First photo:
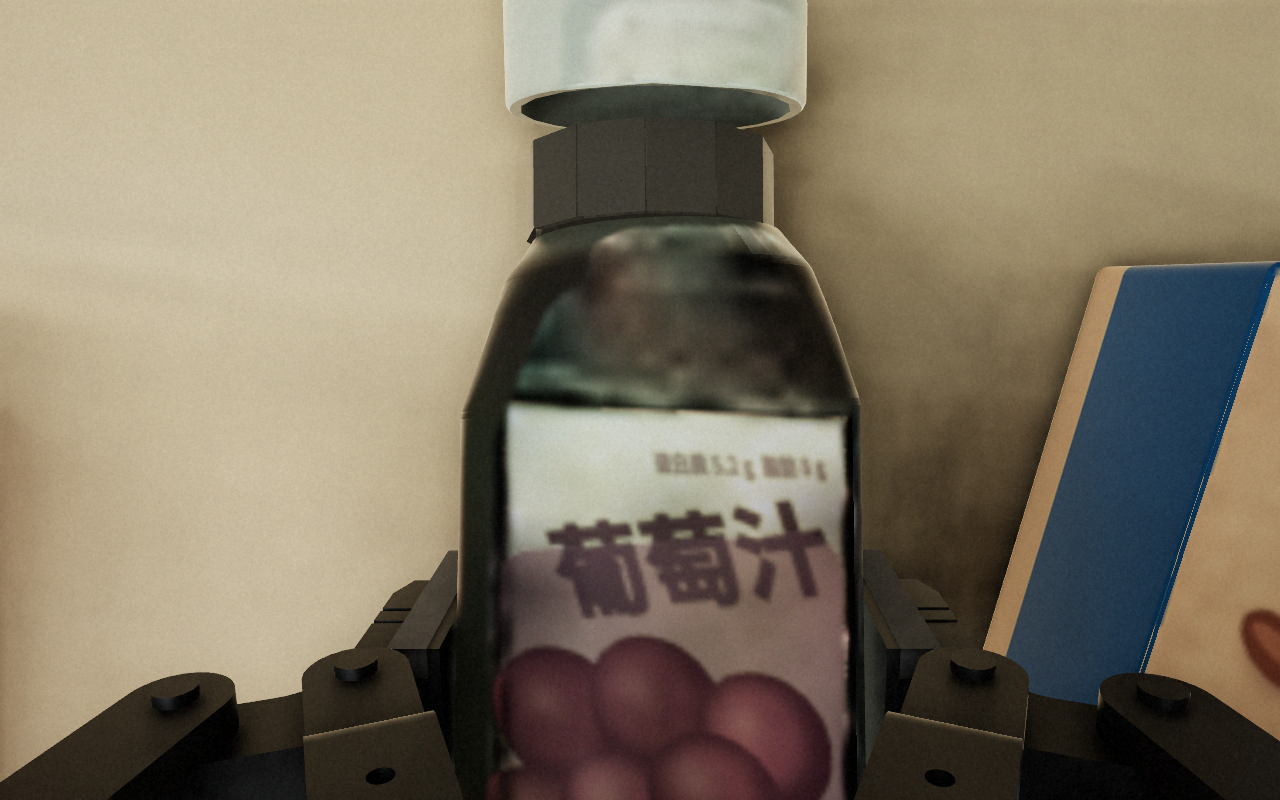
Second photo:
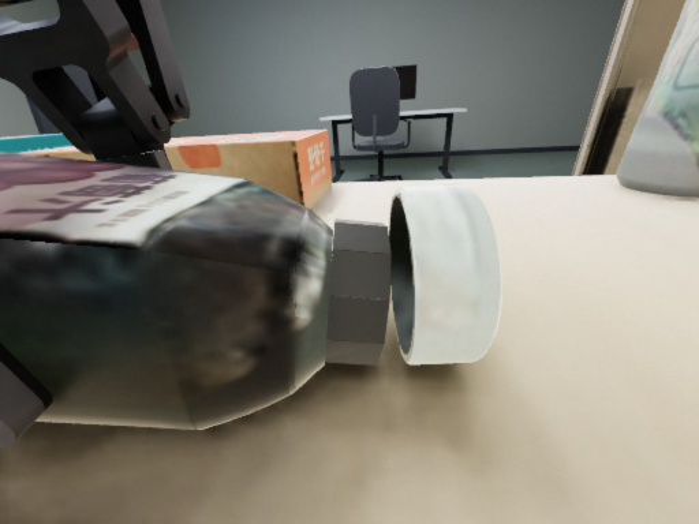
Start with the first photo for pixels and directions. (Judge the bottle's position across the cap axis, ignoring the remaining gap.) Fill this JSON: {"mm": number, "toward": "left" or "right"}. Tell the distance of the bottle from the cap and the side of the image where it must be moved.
{"mm": 1, "toward": "right"}
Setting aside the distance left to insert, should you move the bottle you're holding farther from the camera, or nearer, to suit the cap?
Nearer
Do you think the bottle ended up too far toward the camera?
No
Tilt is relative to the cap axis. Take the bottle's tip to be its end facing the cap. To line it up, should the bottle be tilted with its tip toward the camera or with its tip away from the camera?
Tilt it 9° with its tip toward the camera.
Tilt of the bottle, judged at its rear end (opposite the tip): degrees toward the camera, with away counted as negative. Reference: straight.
9°
